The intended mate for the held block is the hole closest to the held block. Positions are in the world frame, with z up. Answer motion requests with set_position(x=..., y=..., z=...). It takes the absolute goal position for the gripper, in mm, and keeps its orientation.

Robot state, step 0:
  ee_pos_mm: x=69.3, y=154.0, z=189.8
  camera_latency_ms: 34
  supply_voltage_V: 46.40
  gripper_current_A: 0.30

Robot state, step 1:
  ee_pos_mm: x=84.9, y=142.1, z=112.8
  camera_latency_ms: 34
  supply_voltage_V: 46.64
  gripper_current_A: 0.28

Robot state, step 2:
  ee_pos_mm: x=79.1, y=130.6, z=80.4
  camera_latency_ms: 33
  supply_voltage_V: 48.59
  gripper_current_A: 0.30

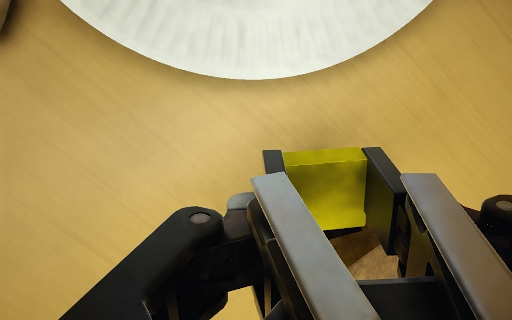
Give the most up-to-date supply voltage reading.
48.59 V

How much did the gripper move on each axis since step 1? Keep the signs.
x=-5.8, y=-11.5, z=-32.4

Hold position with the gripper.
set_position(x=79.1, y=130.6, z=80.4)
